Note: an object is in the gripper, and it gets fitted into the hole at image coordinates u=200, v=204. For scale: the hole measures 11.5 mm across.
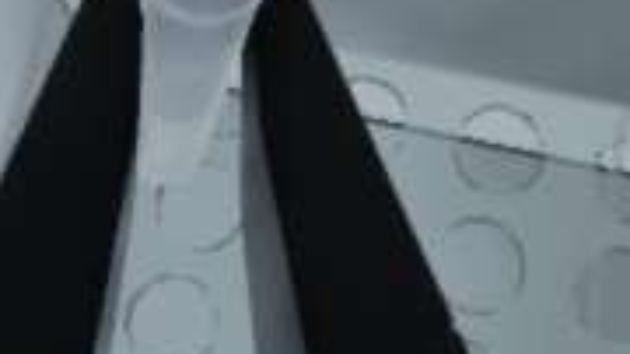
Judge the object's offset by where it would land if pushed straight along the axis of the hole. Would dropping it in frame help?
Yes
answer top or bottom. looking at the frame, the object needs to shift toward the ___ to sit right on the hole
bottom
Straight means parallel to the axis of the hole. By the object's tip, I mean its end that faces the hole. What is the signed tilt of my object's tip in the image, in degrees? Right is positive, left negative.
-11°
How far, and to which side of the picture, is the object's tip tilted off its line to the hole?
11° to the left
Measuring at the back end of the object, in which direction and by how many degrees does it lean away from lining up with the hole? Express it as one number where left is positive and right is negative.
-11°
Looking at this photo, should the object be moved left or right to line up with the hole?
It should be moved right.
